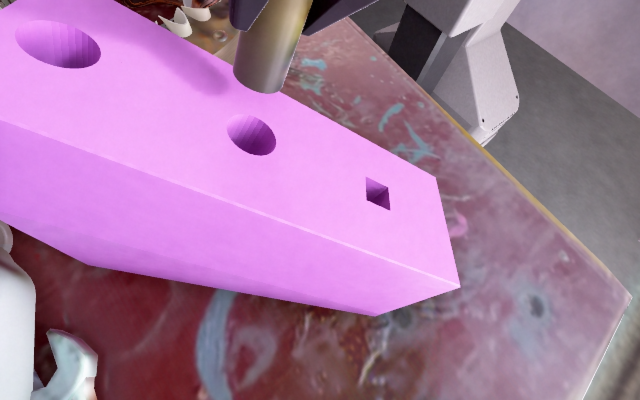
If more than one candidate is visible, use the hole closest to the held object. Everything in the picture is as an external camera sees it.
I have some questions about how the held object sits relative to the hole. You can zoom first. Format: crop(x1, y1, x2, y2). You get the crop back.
crop(150, 0, 360, 210)
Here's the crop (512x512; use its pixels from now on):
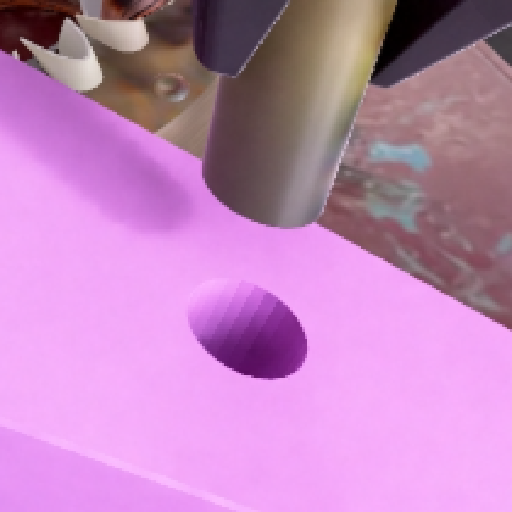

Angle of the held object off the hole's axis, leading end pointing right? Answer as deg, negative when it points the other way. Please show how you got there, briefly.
Leading end at [264, 188]
10 mm back along its center line: [288, 99]
If it were straight, that would be at [303, 109]
The difference has a component of 17.8 px left
At about 11.07 px/mm, that's 17.8 / 11.07 = 1.6 mm
Its rear end leans asin(1.6 / 10) = 9° that way, so its leading end points right
Final answer: 9

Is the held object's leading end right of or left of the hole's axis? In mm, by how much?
Left, 5.6 mm

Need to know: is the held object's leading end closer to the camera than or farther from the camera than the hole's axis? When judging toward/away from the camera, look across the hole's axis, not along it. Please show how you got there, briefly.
Leading end at [264, 188], hole at [249, 327]
Gap along the axis ≈ 12.0 mm
Pushed straight in, it lands at [225, 266]
Its miss has a component of 40.8 px farther from the camera
Scale that way ≈ 5.68 px/mm
Offset = 40.8 / 5.68 = 7.2 mm
Final answer: Farther

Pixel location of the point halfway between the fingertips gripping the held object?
[293, 23]

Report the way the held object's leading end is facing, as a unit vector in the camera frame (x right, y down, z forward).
[-0.39, 0.56, 0.73]

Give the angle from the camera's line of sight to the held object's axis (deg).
58°

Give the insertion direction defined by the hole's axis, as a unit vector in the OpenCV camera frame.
[-0.52, 0.49, 0.70]

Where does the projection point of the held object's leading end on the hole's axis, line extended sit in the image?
[292, 253]
